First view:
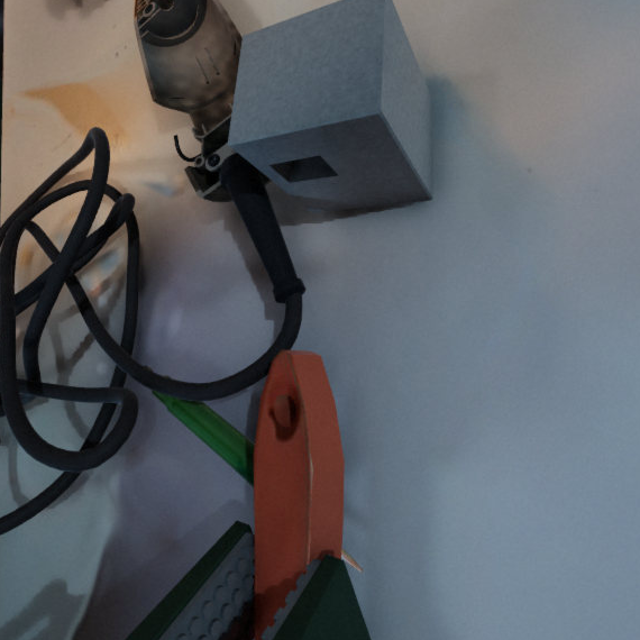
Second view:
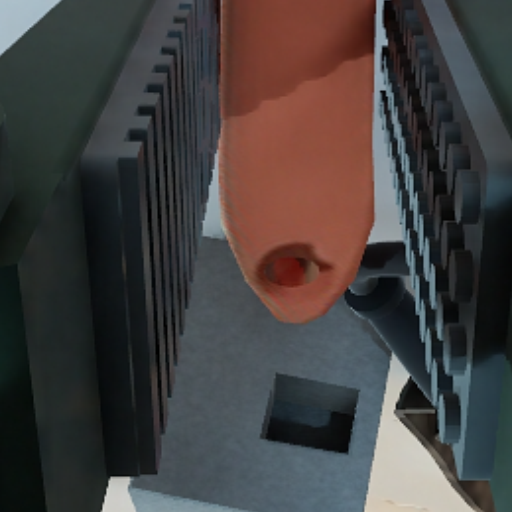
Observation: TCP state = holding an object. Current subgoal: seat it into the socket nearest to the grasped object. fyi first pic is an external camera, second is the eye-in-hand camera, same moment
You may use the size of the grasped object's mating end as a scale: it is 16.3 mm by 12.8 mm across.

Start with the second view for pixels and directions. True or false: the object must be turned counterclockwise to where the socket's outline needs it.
False
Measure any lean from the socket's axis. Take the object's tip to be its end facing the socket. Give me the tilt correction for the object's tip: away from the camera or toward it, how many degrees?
Away from the camera, 5°
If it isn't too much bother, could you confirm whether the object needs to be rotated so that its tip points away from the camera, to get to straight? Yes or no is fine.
Yes
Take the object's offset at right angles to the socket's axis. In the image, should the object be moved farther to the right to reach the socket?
Yes
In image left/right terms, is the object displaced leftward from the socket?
Yes
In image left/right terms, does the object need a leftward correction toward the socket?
No
